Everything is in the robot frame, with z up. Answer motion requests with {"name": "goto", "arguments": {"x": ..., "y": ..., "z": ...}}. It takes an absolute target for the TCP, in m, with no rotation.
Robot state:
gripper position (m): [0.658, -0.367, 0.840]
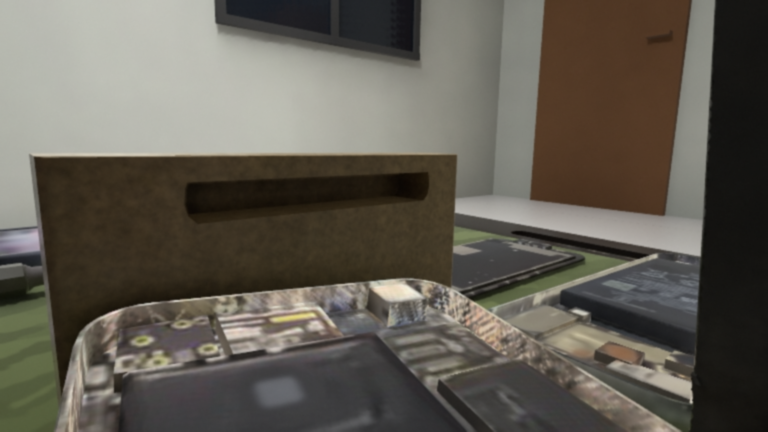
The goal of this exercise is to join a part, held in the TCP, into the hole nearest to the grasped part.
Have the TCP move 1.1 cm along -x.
{"name": "goto", "arguments": {"x": 0.647, "y": -0.367, "z": 0.840}}
